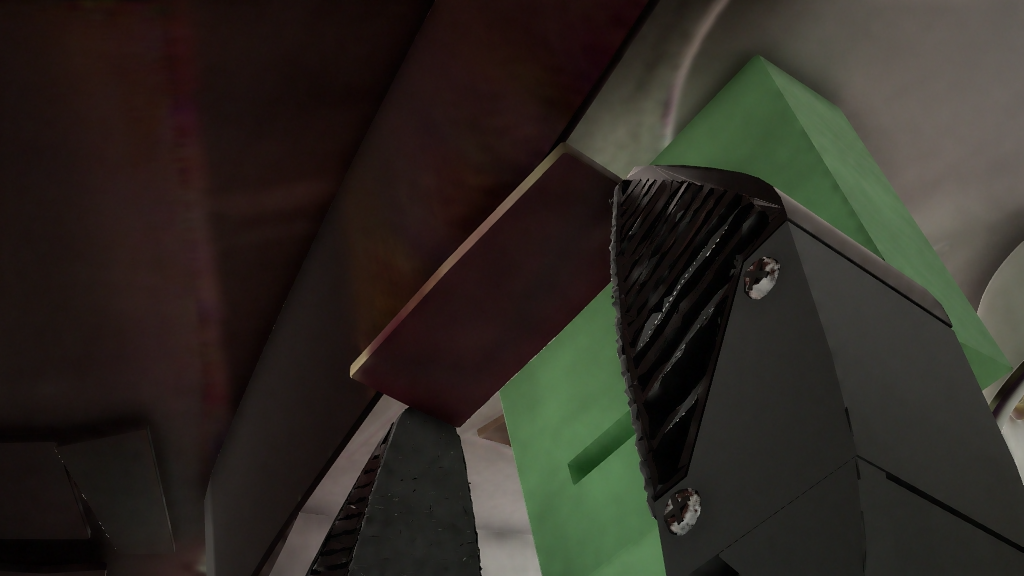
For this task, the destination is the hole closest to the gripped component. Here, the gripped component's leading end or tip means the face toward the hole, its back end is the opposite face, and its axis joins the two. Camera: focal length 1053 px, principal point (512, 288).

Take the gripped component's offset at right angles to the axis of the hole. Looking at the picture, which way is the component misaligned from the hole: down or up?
Up
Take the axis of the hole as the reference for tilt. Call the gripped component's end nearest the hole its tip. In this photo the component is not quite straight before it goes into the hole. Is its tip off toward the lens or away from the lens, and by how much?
Toward the lens, 7°
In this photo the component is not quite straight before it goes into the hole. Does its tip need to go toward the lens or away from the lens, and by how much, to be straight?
Away from the lens, 7°
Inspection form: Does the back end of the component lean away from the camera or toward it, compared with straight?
The back end leans 7° away from the camera.
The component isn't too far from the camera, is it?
Yes, it is.
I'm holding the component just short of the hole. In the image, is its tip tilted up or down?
Down
